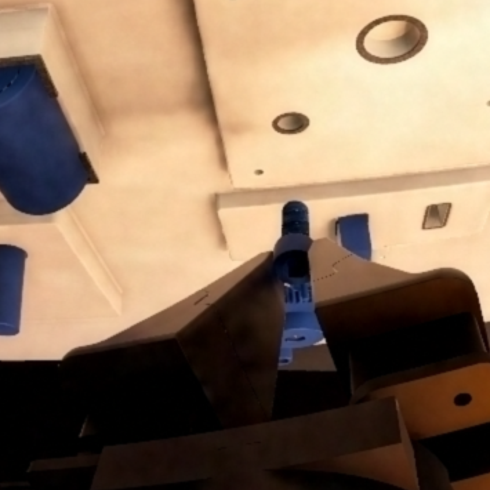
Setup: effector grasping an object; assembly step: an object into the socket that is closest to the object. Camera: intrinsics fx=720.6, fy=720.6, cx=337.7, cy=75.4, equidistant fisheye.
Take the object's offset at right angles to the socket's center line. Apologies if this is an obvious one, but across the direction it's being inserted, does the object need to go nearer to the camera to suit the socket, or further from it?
further

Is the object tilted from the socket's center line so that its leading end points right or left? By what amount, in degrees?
Right, 3°

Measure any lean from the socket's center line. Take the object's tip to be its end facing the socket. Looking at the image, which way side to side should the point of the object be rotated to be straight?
Left

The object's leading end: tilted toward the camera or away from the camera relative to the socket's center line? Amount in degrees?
Away, 27°
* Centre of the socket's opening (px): [290, 123]
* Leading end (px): [295, 210]
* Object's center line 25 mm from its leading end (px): [295, 261]
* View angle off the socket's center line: 54°
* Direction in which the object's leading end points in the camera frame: [-0.05, -0.40, 0.91]
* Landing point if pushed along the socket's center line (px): [285, 119]
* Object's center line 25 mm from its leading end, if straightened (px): [303, 285]
